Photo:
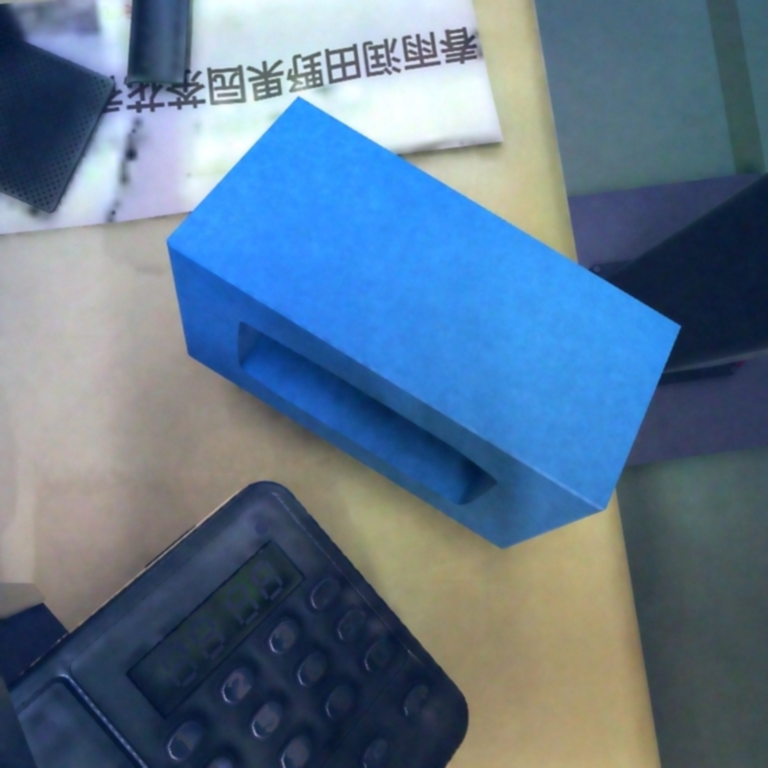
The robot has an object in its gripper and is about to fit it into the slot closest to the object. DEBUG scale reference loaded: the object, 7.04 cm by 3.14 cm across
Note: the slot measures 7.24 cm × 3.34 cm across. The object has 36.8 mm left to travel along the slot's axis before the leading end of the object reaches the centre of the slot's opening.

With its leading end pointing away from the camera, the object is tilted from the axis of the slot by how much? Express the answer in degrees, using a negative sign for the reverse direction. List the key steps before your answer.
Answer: If it were straight, the object would be seen about 82° from end-on
It's seen about 71° from end-on
Its rear end leans 82 - 71 = 11° closer to the camera, so its leading end points farther from the camera
So: 11
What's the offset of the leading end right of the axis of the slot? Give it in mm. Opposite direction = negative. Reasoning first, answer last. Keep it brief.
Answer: Leading end at (355, 594), slot at (358, 419)
Gap along the axis ≈ 36.8 mm
Pushed straight in, it lands at (430, 461)
Its miss has a component of 82.6 px right
Scale that way ≈ 4.0 px/mm
Offset = 82.6 / 4.0 = 20.6 mm
So: 20.6
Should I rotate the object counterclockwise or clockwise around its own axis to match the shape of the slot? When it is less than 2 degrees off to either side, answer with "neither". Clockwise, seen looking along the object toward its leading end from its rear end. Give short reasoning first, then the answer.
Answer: Across its leading end, its midline runs from (264, 487) to (446, 700)
Matched to the slot, that would run from (259, 494) to (458, 700)
So it's rolled about 11° clockwise
So: Counterclockwise
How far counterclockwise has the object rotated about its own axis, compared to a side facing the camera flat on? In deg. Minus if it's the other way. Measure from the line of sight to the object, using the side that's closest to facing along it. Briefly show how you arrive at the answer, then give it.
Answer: Across its leading end, its midline runs from (264, 487) to (446, 700)
Square to the camera, that would run from (258, 496) to (460, 700)
So it's rolled about 13° clockwise
So: -13
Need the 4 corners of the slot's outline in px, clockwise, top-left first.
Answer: (237, 314), (506, 479), (461, 508), (238, 370)
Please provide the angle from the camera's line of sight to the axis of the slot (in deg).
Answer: 69 degrees
